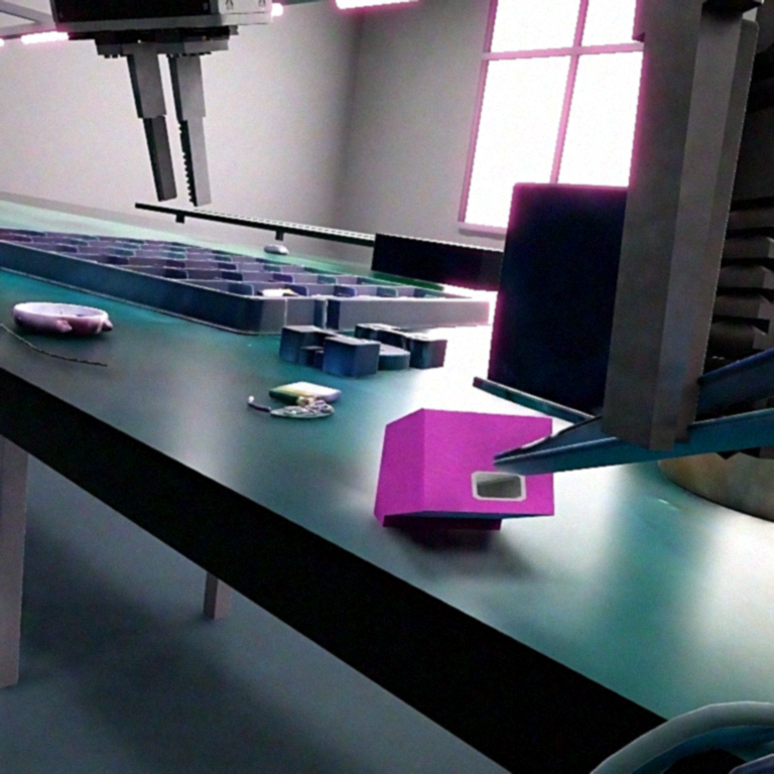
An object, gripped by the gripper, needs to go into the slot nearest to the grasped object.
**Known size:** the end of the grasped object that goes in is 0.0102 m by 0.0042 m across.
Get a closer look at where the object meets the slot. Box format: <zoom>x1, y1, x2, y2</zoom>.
<zoom>380, 330, 620, 570</zoom>
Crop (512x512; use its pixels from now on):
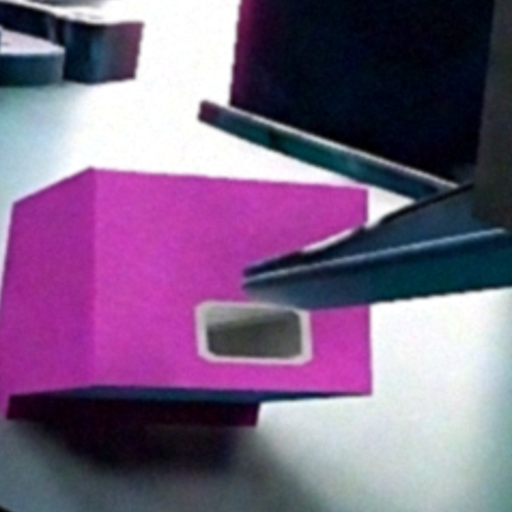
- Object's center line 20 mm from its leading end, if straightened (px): (369, 268)

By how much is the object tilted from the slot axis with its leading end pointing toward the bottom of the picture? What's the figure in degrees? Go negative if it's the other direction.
1

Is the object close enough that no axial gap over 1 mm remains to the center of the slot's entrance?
No
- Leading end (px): (271, 289)

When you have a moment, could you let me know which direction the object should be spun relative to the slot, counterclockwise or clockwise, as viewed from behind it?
Counterclockwise

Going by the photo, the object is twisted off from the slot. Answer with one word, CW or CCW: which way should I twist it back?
CCW
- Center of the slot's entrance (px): (254, 332)
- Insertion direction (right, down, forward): [-0.30, 0.18, 0.94]
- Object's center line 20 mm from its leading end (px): (367, 266)
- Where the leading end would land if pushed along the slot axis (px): (211, 301)

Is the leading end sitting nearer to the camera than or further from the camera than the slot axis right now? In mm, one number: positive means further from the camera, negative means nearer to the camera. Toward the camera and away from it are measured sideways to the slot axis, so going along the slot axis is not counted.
-4

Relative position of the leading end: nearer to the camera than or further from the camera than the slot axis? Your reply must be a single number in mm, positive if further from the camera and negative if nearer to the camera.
-4
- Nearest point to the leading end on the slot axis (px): (316, 323)
